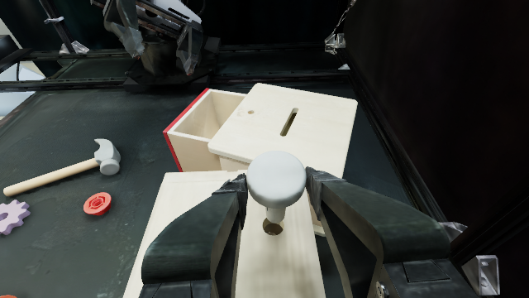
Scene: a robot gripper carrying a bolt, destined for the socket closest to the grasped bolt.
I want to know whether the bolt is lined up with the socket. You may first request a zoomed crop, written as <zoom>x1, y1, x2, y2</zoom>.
<zoom>230, 160, 330, 260</zoom>
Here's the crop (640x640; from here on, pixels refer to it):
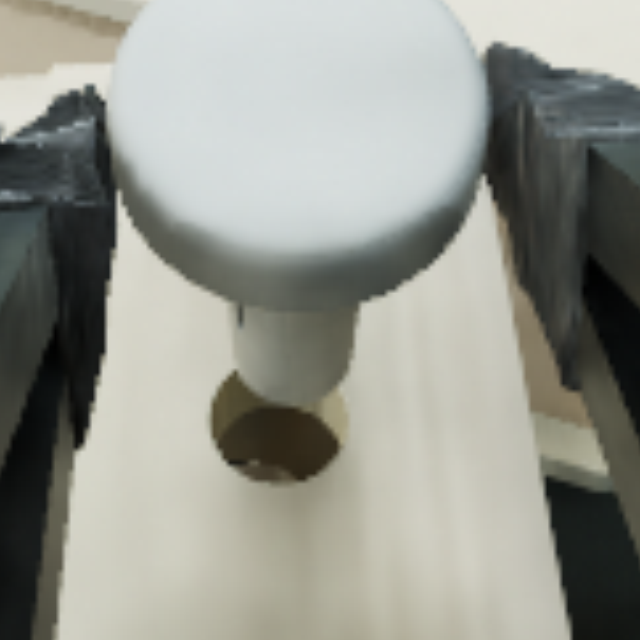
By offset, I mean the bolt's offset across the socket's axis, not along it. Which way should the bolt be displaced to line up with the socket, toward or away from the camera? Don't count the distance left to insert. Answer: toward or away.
toward
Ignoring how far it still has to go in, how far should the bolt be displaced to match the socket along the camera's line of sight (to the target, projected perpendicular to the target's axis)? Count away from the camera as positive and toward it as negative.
-3 mm
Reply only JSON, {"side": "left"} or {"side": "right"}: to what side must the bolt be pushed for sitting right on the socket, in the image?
{"side": "left"}
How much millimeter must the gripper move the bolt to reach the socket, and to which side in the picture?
2 mm to the left
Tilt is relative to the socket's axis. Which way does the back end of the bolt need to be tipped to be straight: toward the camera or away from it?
The back end needs to be tipped away from the camera.
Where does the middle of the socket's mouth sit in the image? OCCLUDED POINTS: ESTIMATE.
[278, 418]
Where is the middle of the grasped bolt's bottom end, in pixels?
[292, 348]
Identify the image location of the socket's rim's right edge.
[348, 419]
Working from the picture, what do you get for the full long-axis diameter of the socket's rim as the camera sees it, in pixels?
139
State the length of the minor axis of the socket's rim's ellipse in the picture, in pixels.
126
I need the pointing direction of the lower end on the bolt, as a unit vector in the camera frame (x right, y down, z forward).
[0.03, 0.62, 0.78]
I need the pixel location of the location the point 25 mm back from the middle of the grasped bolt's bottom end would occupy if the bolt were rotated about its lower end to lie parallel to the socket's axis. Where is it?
[293, 220]
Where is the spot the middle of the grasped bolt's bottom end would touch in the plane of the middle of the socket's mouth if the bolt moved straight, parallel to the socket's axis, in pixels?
[292, 395]
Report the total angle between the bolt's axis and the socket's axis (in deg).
7
